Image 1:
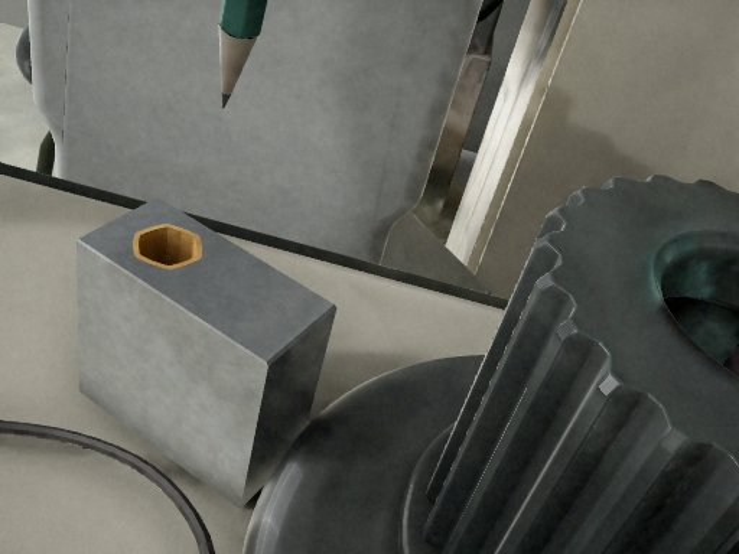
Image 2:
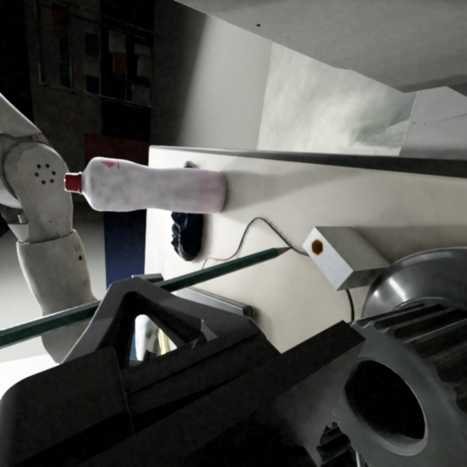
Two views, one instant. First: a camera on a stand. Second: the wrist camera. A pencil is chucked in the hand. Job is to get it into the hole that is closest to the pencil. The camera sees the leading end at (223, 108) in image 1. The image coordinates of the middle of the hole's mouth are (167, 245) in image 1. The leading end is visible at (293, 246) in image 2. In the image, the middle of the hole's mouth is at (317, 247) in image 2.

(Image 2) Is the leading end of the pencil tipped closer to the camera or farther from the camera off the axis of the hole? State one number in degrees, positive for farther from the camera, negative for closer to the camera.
2
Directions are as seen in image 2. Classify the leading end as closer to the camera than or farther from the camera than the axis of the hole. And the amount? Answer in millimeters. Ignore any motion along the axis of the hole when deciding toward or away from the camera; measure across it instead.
8.3 mm closer
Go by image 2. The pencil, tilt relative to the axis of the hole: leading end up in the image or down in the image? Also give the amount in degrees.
11° up
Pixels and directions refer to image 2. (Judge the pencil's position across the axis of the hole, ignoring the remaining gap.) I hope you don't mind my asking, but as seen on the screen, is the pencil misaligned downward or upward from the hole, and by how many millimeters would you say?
Upward, 1.2 mm
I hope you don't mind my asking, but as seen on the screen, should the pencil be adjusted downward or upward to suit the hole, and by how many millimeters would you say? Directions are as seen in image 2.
Downward, 1.2 mm
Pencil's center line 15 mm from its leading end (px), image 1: (236, 41)
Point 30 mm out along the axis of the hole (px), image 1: (177, 118)
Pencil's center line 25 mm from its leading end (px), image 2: (267, 255)
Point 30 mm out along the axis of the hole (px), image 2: (288, 248)
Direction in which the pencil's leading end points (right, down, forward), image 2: [0.84, -0.20, 0.50]
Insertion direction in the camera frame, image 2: [0.89, -0.01, 0.46]
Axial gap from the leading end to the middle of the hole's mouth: 32.2 mm
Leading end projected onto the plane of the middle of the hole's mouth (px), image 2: (324, 245)
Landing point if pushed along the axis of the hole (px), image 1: (208, 243)
